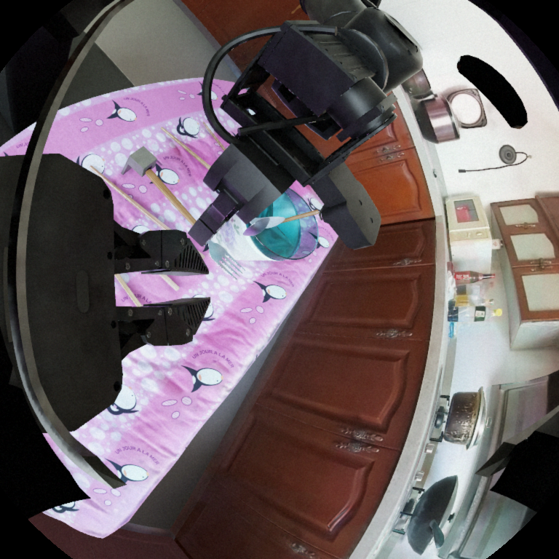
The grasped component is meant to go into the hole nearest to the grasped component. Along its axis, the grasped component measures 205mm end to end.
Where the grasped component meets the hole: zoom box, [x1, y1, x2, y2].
[100, 120, 200, 220]
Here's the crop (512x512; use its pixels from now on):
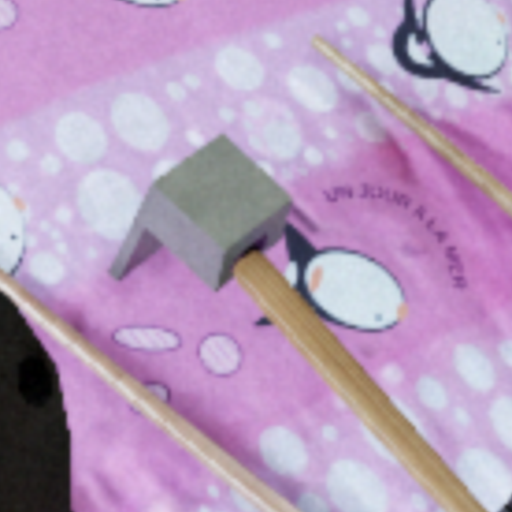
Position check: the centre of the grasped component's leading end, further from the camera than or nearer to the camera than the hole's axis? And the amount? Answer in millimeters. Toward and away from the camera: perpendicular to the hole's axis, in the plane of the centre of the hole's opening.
Unclear from this view: probably between 9.0 mm nearer and 5.0 mm further. A closer look or another angle would help.
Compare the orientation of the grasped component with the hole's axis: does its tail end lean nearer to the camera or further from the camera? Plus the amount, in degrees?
Further, 3°
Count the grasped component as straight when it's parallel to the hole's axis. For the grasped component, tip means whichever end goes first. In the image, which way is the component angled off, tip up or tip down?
Tip up
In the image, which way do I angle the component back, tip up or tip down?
Tip down
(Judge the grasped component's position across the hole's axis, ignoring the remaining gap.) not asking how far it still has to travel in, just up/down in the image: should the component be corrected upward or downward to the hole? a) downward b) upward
b
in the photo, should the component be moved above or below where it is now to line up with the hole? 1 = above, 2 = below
1
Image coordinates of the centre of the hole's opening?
x=249, y=253
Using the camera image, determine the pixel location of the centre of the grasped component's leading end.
x=243, y=259
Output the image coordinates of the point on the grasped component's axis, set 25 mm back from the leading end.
x=298, y=324
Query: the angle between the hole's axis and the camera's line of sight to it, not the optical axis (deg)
71°
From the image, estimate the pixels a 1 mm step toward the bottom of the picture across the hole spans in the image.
3.8
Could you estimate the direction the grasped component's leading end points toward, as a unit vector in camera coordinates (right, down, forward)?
[-0.60, -0.69, -0.41]
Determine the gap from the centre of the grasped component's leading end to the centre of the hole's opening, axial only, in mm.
0.5 mm
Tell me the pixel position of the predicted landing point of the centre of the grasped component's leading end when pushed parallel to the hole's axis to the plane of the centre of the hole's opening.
x=242, y=258
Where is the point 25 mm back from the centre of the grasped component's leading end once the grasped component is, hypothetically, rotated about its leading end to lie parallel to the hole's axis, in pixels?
x=304, y=316
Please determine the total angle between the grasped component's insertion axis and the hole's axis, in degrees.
6°
